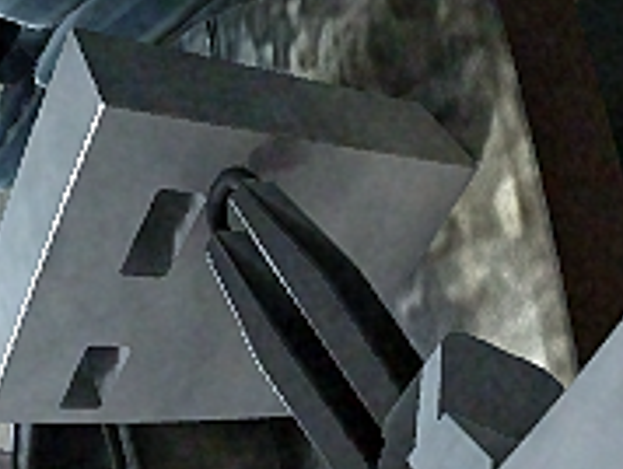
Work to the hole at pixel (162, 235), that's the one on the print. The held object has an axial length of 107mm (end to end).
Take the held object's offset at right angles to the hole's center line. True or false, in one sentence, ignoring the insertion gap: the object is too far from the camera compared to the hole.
False, it is not too far from the camera.
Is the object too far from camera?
No
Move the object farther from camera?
Yes
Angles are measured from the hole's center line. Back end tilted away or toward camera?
away
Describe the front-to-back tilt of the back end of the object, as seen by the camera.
Leaning away from the camera
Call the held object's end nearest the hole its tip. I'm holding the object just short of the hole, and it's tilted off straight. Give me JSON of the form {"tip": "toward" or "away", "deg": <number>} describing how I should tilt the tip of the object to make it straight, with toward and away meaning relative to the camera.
{"tip": "away", "deg": 2}
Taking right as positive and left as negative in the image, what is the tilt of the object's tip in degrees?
-3°
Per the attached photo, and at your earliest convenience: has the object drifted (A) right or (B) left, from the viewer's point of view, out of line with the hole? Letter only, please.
A
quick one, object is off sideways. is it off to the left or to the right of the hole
to the right
